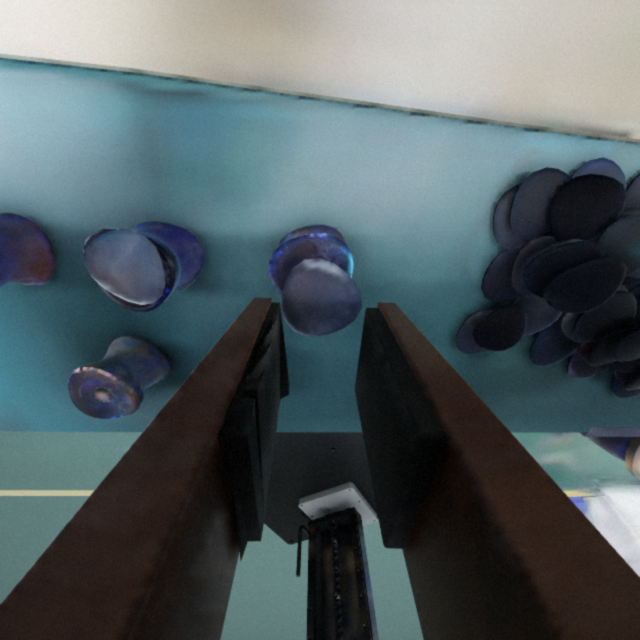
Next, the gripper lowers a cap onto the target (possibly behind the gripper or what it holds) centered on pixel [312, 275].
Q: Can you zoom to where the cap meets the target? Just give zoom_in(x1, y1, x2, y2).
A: zoom_in(230, 180, 410, 360)
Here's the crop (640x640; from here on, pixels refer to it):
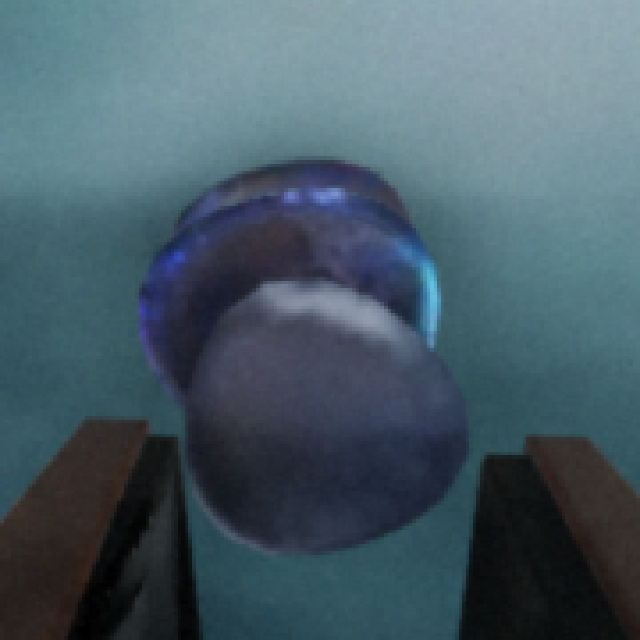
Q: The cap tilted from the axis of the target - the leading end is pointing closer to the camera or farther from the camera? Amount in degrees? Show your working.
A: Leading end at (320, 425)
10 mm back along its center line: (322, 474)
If it were straight, that would be at (322, 485)
The difference has a component of 10.7 px closer to the camera
At about 15.0 px/mm, that's 10.7 / 15.0 = 0.7 mm
Its rear end leans asin(0.7 / 10) = 4° that way, so its leading end points farther from the camera
=> 4° farther
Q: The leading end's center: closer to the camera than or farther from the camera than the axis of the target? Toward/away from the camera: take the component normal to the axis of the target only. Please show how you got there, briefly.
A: Leading end at (320, 425), target at (292, 341)
Gap along the axis ≈ 8.2 mm
Pushed straight on, it lands at (318, 387)
Its miss has a component of 46.4 px farther from the camera
Scale that way ≈ 12.38 px/mm
Offset = 46.4 / 12.38 = 3.7 mm
=> Farther
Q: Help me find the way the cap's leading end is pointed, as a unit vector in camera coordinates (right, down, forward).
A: [-0.02, -0.37, 0.93]
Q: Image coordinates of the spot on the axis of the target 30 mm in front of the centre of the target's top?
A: (285, 519)
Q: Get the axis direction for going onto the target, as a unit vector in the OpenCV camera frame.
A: [-0.02, -0.44, 0.90]
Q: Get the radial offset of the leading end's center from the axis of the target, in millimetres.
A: 4.2
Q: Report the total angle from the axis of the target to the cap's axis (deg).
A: 4
